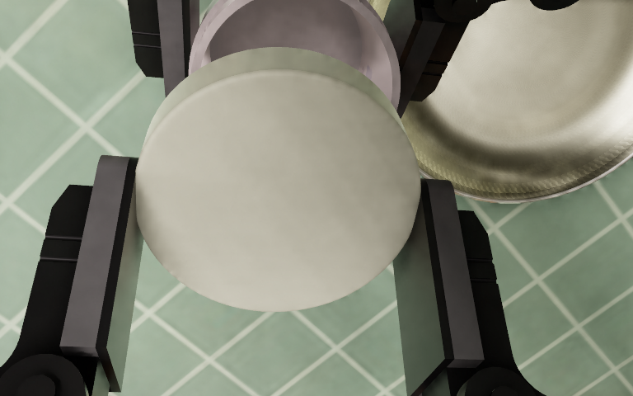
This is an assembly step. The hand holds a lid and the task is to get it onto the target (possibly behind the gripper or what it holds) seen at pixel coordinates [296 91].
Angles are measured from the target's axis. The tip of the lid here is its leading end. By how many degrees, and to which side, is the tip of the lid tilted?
2° to the right
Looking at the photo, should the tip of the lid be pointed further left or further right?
It should be pointed further left.
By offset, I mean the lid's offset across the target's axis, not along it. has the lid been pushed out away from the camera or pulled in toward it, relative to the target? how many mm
pushed out away from the camera, 11.4 mm
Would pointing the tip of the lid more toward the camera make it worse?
Yes
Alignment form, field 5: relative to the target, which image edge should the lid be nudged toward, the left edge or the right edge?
Right edge
